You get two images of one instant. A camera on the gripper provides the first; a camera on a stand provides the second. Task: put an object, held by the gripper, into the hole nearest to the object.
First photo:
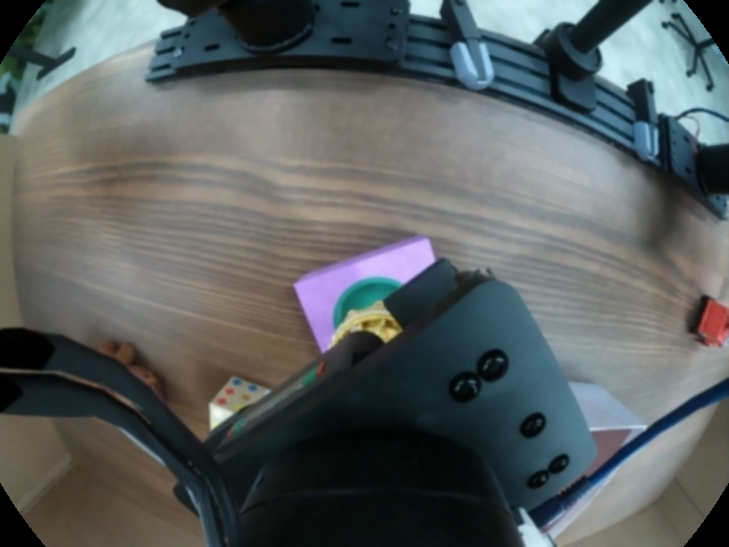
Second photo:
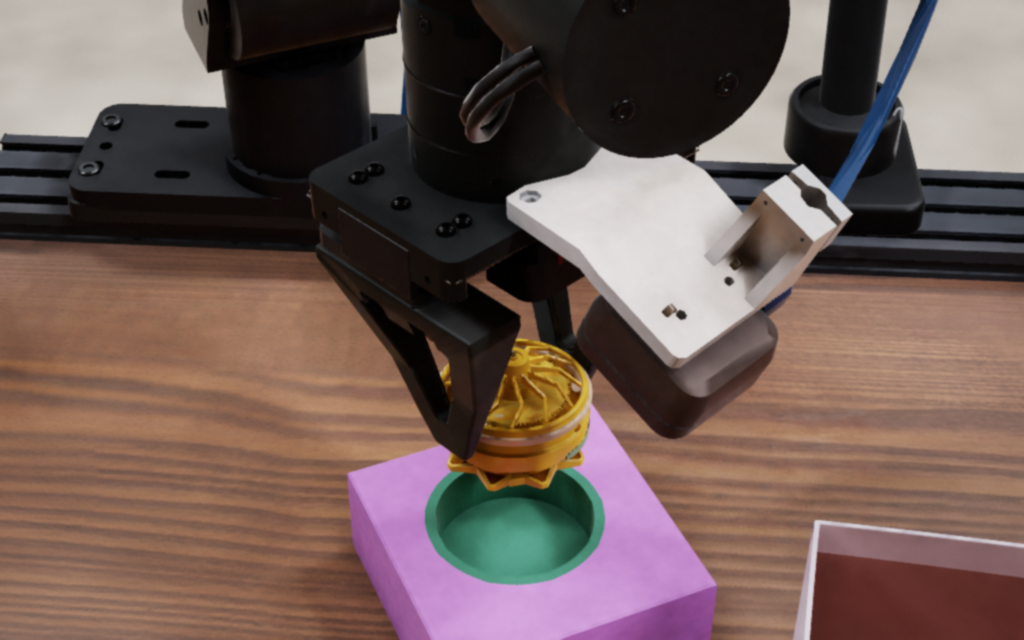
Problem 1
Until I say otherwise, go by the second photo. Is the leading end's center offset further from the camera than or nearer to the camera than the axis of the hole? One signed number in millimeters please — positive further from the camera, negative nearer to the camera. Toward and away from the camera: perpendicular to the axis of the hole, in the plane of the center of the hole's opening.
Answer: -0.4
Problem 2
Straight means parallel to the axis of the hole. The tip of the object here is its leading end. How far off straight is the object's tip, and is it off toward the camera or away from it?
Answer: 3°, toward the camera
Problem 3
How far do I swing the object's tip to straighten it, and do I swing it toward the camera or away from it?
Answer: 3°, away from the camera
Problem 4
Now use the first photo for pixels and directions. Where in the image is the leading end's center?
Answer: (378, 343)
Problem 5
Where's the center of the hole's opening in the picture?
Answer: (378, 321)
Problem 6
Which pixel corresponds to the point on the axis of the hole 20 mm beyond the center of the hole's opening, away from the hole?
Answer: (378, 332)
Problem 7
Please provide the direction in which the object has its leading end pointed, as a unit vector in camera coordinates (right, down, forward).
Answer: [0.03, -0.13, 0.99]
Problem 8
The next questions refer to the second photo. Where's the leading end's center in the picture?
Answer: (513, 442)
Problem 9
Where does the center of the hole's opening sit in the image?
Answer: (515, 516)
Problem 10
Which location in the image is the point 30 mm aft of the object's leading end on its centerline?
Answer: (513, 371)
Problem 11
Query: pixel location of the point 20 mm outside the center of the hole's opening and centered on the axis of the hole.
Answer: (515, 475)
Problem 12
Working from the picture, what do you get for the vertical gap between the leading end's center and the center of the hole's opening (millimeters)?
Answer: 36.1 mm
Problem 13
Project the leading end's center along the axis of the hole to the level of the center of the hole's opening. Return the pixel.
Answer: (513, 517)
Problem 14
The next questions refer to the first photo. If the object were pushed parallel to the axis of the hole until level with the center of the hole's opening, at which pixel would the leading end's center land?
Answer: (377, 321)
